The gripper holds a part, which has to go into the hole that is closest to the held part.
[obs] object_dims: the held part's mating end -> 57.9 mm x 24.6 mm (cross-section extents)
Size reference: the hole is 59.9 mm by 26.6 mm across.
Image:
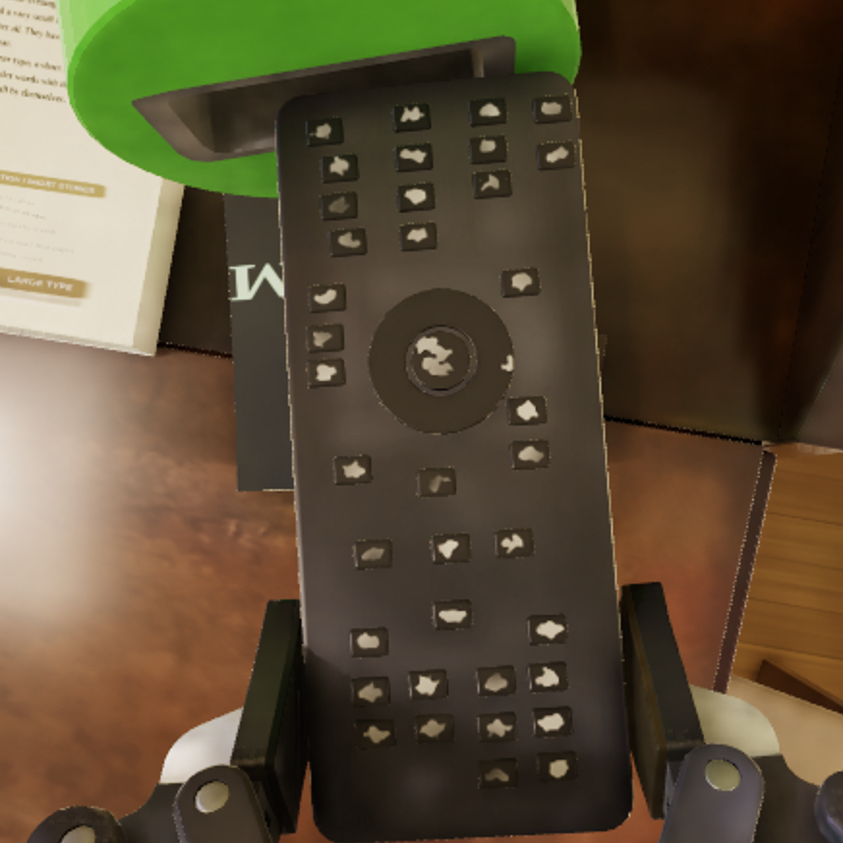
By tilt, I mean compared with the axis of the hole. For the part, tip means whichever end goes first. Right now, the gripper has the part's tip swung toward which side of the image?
Right
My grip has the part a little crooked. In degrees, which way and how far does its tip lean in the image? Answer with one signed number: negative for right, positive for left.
-4°
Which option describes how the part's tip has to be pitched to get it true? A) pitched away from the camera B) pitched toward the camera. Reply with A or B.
B
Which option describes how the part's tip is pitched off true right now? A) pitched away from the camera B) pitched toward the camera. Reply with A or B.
A
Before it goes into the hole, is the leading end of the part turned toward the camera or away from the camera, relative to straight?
away
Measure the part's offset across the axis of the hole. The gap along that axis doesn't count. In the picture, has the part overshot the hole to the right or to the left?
It has overshot to the right.
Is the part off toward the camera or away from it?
away
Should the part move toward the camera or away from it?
toward
